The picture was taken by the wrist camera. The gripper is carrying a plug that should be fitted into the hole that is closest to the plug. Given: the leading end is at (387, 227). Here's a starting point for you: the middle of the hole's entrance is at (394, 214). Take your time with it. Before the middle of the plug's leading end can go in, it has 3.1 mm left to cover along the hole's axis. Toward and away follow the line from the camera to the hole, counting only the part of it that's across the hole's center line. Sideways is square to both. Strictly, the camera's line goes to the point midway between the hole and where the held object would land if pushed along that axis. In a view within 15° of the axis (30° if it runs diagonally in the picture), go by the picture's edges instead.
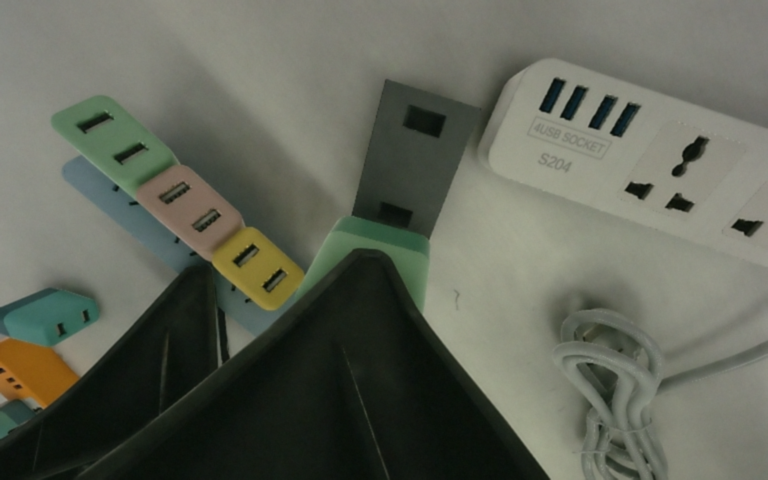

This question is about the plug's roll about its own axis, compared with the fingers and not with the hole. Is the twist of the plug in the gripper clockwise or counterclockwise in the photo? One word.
counterclockwise
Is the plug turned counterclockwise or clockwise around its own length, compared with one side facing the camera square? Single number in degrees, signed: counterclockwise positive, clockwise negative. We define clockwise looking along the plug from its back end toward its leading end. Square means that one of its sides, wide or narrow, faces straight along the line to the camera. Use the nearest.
+3.7
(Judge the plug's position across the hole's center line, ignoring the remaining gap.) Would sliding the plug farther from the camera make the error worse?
Yes
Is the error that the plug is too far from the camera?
Yes
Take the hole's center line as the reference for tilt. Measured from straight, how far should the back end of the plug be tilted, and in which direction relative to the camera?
14.3°, toward the camera
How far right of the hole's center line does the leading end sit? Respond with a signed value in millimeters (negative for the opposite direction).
-1
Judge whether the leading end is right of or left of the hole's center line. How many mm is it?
left, 1 mm
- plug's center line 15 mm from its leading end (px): (381, 245)
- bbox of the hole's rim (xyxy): [375, 200, 413, 228]
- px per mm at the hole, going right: 2.0
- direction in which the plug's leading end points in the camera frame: [0.19, -0.59, 0.79]
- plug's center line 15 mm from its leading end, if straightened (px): (382, 238)
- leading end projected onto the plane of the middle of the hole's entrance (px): (388, 225)
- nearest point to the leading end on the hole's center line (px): (393, 216)
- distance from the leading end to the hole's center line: 6 mm
